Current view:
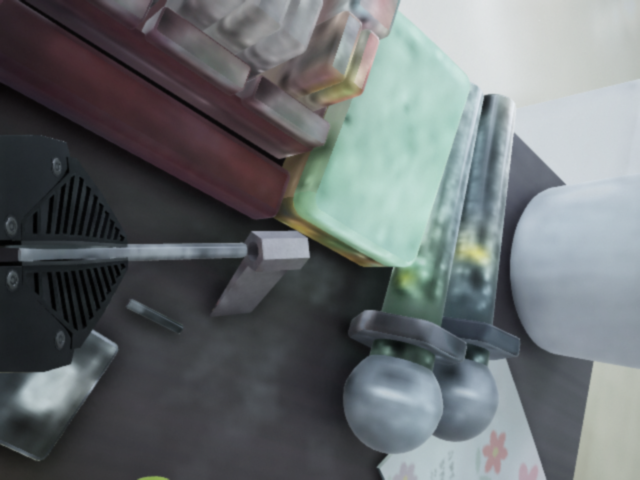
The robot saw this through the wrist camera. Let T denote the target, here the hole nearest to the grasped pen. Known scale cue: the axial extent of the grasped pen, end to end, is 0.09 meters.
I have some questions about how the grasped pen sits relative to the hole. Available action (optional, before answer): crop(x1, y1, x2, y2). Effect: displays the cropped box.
crop(180, 200, 280, 300)
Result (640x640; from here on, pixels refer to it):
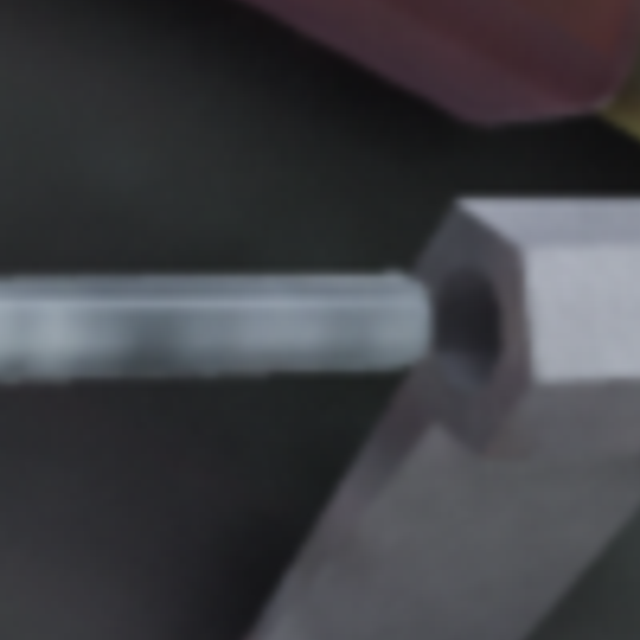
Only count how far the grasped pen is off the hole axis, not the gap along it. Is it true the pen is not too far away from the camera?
No
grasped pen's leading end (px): (411, 320)
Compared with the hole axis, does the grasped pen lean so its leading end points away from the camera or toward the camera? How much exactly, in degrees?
0°
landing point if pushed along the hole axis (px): (443, 319)
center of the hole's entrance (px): (467, 329)
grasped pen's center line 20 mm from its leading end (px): (152, 326)
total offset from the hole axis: 3 mm
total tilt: 1°
